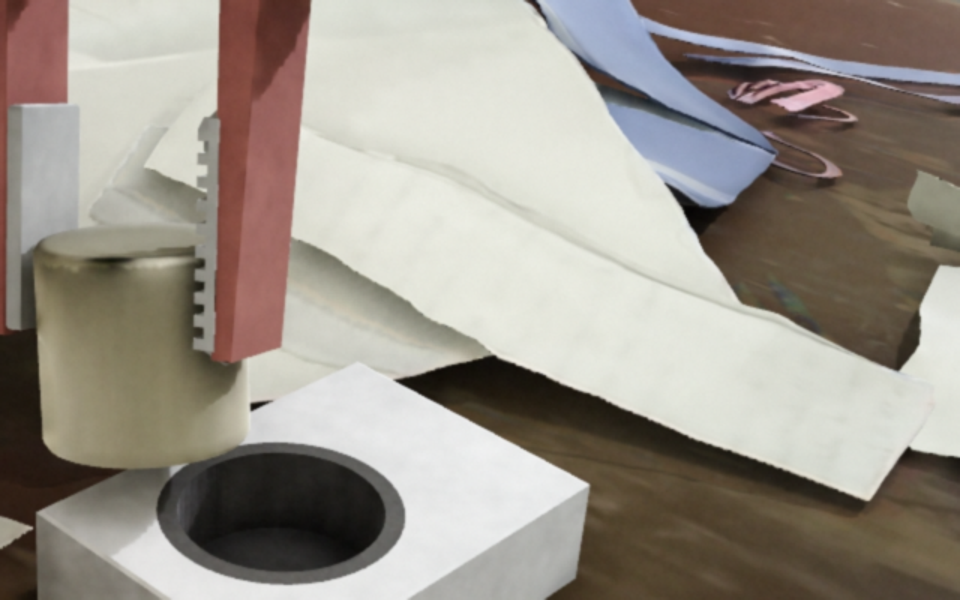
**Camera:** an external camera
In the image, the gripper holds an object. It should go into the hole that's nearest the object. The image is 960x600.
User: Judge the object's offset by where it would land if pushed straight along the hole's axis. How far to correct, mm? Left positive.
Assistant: -25.2 mm
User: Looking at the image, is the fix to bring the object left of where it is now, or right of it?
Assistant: The fix is to bring it right.
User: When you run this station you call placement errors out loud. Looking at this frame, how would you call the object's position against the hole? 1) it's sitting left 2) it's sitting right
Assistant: 1
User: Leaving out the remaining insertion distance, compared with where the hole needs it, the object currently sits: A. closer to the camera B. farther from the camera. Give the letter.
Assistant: B
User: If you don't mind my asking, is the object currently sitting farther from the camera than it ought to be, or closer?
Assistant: farther
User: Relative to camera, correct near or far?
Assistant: Near
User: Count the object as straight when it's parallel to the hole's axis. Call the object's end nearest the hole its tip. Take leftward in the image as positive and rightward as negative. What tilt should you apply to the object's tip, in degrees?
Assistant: 4°
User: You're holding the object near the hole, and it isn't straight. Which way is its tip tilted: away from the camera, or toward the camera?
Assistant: toward
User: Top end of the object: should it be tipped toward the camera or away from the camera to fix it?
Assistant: toward
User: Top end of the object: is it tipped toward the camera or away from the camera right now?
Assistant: away
